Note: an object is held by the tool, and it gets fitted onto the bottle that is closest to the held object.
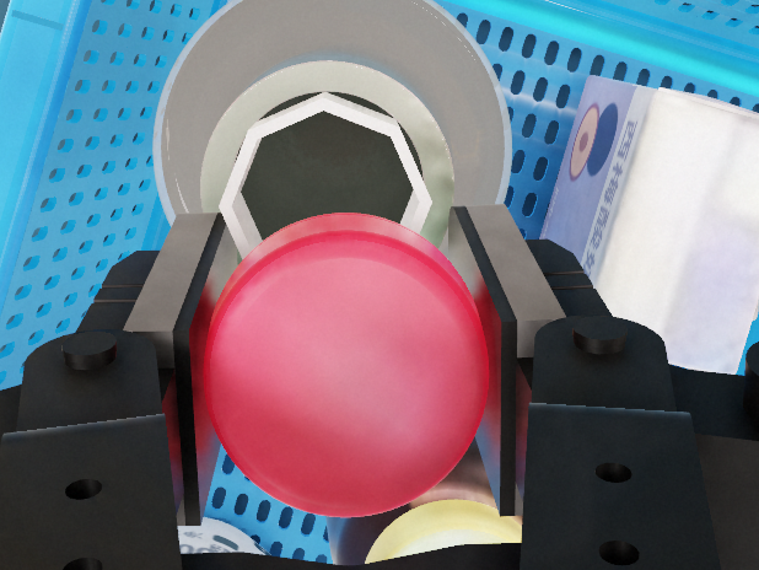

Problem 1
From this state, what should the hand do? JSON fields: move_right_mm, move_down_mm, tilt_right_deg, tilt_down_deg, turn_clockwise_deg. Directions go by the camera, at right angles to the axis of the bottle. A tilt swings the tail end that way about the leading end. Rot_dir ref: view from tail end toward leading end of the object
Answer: {"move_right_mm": -2.4, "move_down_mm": -15.2, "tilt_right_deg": -1, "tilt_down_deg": 4, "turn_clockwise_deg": 0}
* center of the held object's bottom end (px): [345, 347]
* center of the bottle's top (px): [325, 204]
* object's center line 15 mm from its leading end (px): [346, 376]
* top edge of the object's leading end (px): [345, 212]
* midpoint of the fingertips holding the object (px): [343, 298]
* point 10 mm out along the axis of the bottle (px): [323, 217]
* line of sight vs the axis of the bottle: 9°
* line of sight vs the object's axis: 11°
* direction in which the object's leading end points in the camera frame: [-0.02, 0.01, 1.00]
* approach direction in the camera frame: [0.00, -0.06, 1.00]

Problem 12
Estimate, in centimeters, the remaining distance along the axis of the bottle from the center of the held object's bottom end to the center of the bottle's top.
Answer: Hard to tell from nearly end-on: about 0.20 to 1.80 cm. A side view would help.
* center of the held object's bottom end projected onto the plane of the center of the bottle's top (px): [345, 330]
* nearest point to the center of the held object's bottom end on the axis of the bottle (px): [323, 214]
